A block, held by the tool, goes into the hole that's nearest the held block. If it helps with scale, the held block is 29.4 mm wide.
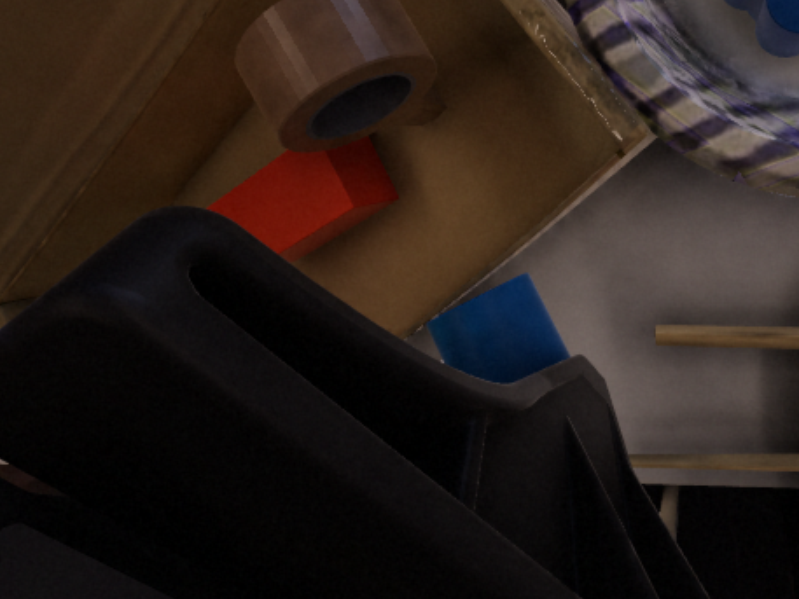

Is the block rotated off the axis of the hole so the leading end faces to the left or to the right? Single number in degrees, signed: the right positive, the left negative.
4

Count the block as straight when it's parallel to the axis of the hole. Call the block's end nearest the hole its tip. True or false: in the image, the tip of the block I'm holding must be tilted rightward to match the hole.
False

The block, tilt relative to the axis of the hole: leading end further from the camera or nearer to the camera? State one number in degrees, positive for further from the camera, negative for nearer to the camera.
3

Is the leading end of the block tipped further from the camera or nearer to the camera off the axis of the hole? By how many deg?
Further, 3°

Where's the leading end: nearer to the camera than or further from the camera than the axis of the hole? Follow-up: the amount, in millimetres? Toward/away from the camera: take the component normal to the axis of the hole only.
Nearer, 9 mm

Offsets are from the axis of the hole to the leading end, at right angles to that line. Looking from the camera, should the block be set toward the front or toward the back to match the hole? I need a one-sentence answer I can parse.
It should be set toward the back.

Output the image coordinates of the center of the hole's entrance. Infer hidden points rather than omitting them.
(362, 107)

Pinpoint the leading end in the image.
(477, 297)

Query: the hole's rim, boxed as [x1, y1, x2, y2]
[311, 75, 410, 137]

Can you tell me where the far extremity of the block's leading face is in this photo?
(477, 298)

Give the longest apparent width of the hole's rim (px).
110 px

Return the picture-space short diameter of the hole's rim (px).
41 px

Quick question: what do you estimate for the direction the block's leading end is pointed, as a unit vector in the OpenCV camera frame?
[-0.45, -0.89, 0.10]

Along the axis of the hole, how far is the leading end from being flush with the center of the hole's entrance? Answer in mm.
61 mm

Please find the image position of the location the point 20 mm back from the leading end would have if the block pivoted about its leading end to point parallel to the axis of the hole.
(516, 364)

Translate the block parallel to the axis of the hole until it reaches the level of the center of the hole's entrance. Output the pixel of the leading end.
(359, 95)
